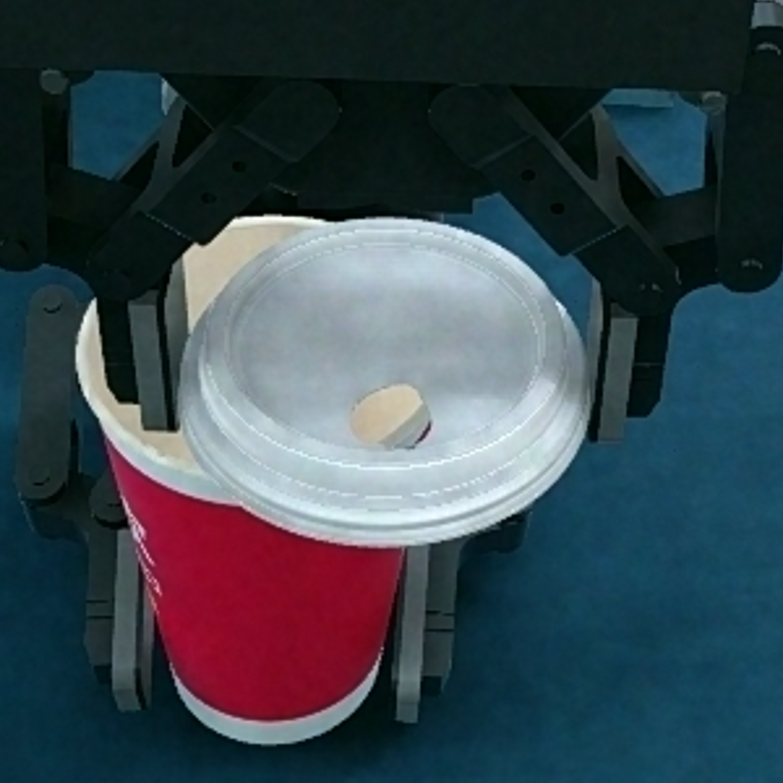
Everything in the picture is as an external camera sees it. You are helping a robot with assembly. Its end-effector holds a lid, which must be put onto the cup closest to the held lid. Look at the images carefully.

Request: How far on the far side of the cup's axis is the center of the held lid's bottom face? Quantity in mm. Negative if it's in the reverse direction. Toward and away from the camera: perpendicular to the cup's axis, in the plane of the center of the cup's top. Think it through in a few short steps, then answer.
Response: Leading end at [386, 384], cup at [268, 335]
Gap along the axis ≈ 5.3 mm
Pushed straight on, it lands at [385, 403]
Its miss has a component of 68.8 px nearer to the camera
Scale that way ≈ 3.47 px/mm
Offset = 68.8 / 3.47 = 19.8 mm
Answer: -19.8

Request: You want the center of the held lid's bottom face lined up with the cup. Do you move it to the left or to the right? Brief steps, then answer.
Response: Leading end at [386, 384], cup at [268, 335]
Gap along the axis ≈ 5.3 mm
Pushed straight on, it lands at [385, 403]
Its miss has a component of 116.9 px to the right
Scale that way ≈ 4.86 px/mm
Offset = 116.9 / 4.86 = 24.1 mm
Answer: Left

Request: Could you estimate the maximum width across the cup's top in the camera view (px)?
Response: 381 px

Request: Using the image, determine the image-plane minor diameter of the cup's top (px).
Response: 265 px

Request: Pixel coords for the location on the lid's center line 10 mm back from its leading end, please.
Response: [386, 348]

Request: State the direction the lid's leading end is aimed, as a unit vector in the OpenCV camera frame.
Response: [-0.05, 0.79, 0.61]

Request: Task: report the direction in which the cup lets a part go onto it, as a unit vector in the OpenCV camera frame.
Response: [-0.07, 0.78, 0.62]
